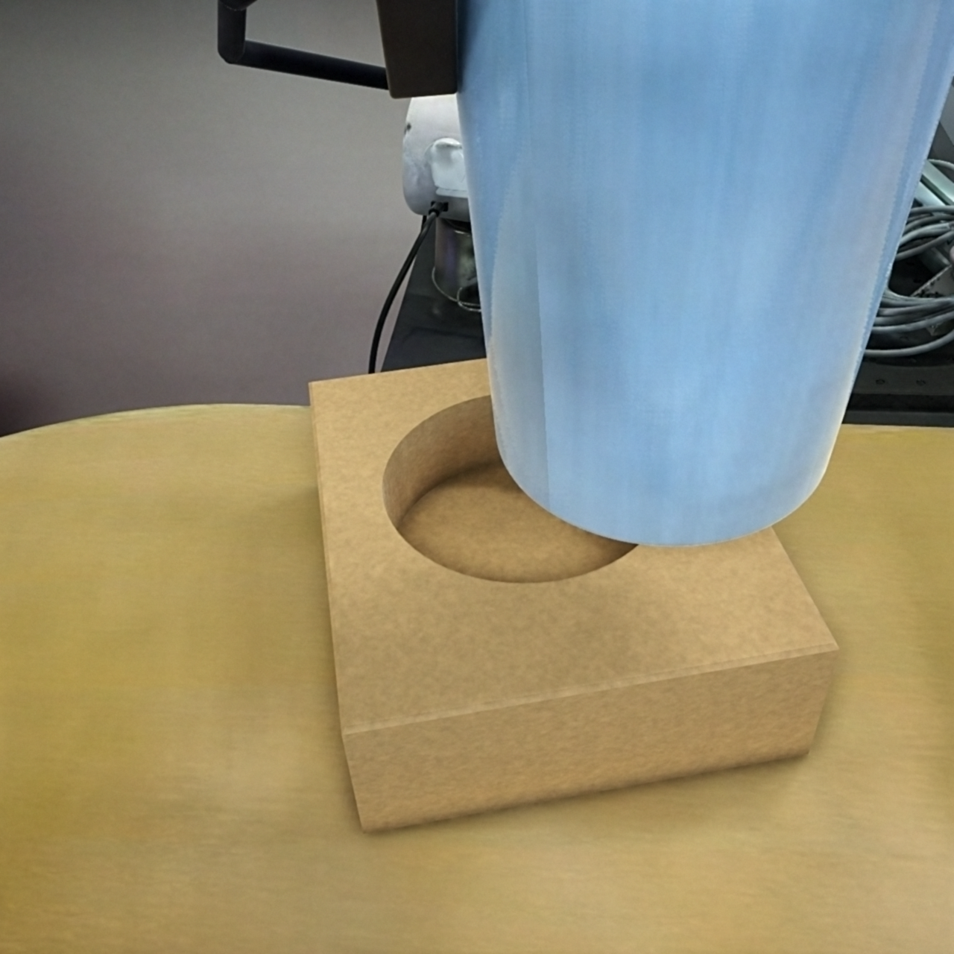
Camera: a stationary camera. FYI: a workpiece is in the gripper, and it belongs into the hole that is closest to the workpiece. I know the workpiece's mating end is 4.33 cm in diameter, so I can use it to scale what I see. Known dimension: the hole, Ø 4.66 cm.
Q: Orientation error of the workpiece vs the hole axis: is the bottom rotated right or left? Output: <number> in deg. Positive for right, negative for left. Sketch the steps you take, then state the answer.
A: Bottom at [659, 433]
50 mm back along its center line: [697, 32]
If it were straight, that would be at [698, 30]
The difference has a component of 1.8 px left
At about 10.62 px/mm, that's 1.8 / 10.62 = 0.2 mm
Its upper end leans asin(0.2 / 50) = 0° that way
Final answer: 0
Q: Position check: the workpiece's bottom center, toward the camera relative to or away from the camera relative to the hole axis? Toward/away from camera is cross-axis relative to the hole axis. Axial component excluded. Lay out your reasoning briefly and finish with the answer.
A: Bottom at [659, 433], hole at [524, 477]
Gap along the axis ≈ 28.6 mm
Pushed straight in, it lands at [644, 584]
Its miss has a component of 101.4 px toward the camera
Scale that way ≈ 4.54 px/mm
Offset = 101.4 / 4.54 = 22.3 mm
Final answer: toward
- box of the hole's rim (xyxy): [382, 391, 667, 582]
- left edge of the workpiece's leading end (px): [496, 428]
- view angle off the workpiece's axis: 50°
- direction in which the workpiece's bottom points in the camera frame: [0.04, 0.74, 0.67]
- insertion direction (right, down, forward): [0.04, 0.74, 0.67]
